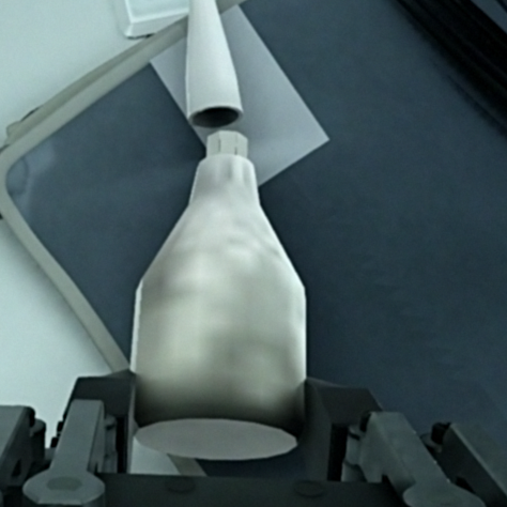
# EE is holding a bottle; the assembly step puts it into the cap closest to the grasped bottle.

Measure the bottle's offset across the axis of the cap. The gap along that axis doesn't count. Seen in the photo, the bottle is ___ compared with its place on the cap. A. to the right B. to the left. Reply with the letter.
A
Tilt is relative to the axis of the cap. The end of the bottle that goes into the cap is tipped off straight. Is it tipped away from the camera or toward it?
away
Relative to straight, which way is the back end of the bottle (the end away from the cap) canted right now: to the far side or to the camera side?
Camera side
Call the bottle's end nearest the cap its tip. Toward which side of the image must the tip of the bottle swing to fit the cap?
Left
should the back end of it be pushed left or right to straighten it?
right
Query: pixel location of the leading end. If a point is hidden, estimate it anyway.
[227, 142]
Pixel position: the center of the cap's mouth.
[215, 117]
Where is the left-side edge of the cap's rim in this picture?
[191, 120]
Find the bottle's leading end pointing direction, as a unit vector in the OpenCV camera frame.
[0.05, -0.91, 0.41]
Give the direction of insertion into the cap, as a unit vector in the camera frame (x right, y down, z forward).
[-0.10, -0.96, 0.25]
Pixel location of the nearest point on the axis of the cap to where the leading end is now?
[218, 142]
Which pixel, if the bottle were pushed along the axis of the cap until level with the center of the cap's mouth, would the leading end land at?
[224, 117]
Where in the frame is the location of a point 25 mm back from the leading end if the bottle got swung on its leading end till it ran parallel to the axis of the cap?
[237, 226]
